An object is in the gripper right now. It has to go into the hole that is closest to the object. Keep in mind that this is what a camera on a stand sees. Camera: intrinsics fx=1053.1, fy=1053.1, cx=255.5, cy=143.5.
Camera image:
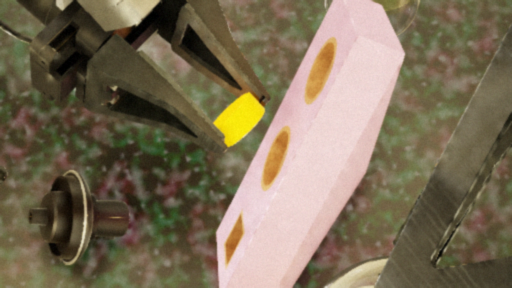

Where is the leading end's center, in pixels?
(245, 128)
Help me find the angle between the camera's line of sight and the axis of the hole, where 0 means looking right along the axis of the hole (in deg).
75°
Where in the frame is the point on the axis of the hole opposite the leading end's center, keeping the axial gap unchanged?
(240, 145)
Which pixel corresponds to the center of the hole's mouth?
(275, 158)
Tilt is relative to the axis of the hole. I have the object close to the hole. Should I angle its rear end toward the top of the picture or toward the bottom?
Bottom
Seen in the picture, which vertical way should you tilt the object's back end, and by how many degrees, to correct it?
Down, 25°
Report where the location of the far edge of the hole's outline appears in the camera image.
(268, 155)
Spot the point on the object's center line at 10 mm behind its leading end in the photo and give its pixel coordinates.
(232, 115)
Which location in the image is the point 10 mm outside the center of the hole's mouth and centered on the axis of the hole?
(258, 151)
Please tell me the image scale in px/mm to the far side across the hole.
0.5
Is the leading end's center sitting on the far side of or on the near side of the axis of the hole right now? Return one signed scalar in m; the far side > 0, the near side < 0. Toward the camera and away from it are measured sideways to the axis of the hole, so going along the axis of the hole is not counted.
0.0013
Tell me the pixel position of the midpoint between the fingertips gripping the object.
(243, 124)
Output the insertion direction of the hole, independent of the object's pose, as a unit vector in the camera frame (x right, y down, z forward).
[0.91, 0.34, 0.24]
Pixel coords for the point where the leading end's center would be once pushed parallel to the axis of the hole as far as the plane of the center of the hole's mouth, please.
(280, 142)
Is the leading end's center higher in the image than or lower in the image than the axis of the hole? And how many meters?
Higher, 0.0089 m
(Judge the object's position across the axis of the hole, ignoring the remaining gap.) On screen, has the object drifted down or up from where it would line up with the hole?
Up
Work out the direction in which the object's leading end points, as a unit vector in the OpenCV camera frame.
[0.68, 0.71, 0.19]
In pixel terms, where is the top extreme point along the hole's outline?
(285, 130)
